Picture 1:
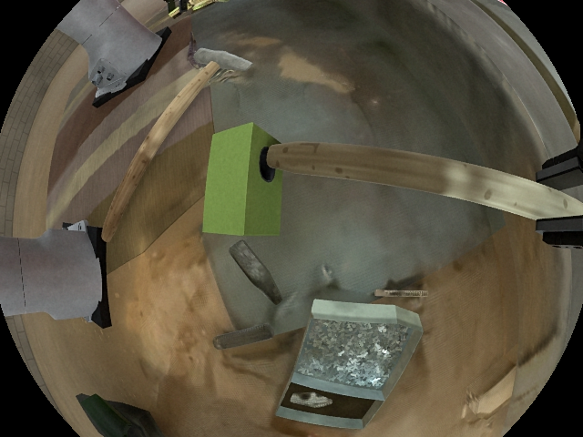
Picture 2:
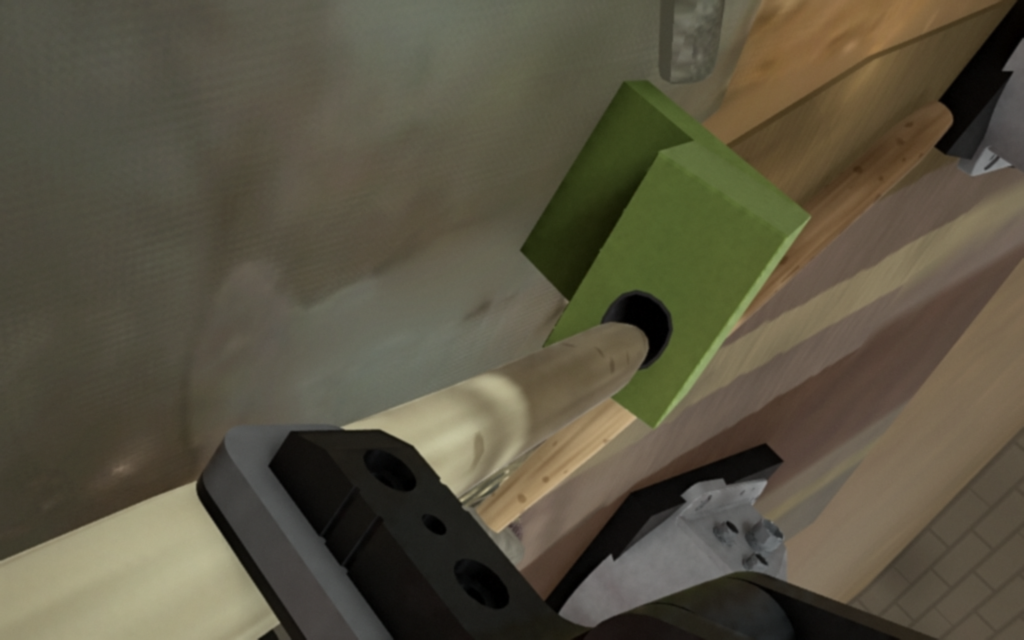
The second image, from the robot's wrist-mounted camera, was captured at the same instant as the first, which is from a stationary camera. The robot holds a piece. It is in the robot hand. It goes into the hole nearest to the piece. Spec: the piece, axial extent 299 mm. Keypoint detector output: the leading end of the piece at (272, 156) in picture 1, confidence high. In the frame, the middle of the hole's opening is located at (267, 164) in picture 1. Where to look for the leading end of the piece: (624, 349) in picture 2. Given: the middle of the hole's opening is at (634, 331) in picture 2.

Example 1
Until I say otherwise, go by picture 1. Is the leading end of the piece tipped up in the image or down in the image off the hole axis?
up
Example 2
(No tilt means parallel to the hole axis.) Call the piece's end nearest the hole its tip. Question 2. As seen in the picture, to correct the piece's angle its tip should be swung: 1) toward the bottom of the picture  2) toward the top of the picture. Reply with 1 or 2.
1
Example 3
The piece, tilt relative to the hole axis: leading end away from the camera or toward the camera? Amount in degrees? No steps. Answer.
away, 3 deg
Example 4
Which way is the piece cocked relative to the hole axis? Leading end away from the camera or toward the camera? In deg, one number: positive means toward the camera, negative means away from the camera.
-3
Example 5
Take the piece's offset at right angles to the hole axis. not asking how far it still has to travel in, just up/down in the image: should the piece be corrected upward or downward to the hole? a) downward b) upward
a
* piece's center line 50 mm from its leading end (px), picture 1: (344, 160)
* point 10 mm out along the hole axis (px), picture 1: (280, 162)
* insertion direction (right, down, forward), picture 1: [-0.90, -0.02, 0.45]
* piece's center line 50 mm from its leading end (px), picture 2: (574, 377)
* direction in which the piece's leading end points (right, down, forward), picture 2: [0.36, -0.11, 0.93]
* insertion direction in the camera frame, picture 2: [0.43, -0.24, 0.87]
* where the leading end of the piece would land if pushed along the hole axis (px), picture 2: (629, 346)
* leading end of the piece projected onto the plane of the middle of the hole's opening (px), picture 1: (267, 156)
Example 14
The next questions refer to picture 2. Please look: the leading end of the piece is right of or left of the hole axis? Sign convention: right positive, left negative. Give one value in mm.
-1.6
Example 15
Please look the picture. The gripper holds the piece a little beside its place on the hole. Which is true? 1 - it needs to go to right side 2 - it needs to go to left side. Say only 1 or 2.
1
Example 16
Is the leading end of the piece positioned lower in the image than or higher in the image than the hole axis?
lower
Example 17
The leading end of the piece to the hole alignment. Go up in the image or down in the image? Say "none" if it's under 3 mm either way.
up
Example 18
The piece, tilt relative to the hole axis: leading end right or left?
left
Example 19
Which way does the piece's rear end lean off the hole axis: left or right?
right
